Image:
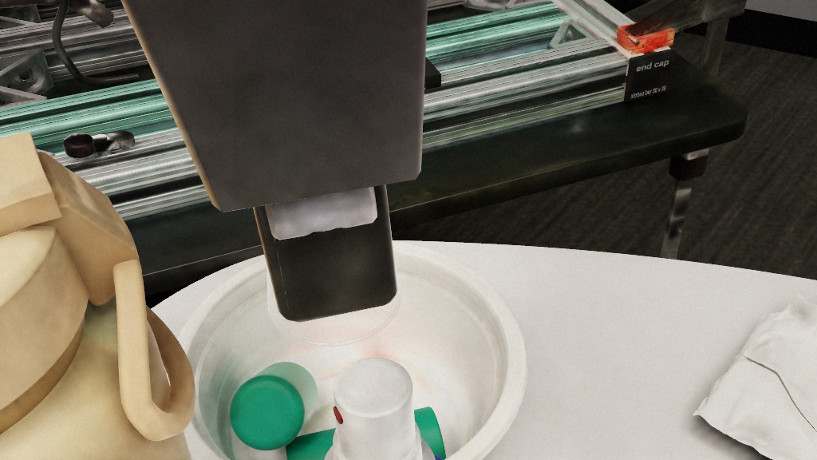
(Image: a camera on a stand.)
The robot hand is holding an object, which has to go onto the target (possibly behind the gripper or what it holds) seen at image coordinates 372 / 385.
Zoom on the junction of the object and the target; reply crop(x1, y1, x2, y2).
crop(200, 200, 460, 460)
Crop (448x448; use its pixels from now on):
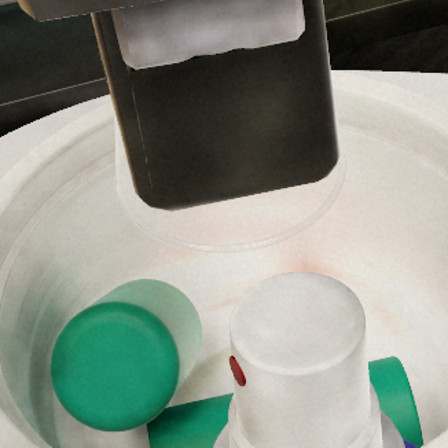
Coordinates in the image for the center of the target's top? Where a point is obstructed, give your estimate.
(297, 319)
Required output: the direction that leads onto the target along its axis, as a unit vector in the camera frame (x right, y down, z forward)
[0.03, 0.78, 0.62]
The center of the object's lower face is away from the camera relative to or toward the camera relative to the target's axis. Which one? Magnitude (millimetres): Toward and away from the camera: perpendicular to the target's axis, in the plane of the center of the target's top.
away, 3.1 mm
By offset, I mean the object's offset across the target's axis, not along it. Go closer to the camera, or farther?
Closer.
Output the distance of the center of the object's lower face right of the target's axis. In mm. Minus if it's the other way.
-6.3
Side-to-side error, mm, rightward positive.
-6.3 mm
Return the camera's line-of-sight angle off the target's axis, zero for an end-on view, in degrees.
41°
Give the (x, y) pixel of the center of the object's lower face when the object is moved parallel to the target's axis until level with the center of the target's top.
(246, 306)
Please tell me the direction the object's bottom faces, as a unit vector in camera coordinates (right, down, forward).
[0.02, 0.79, 0.61]
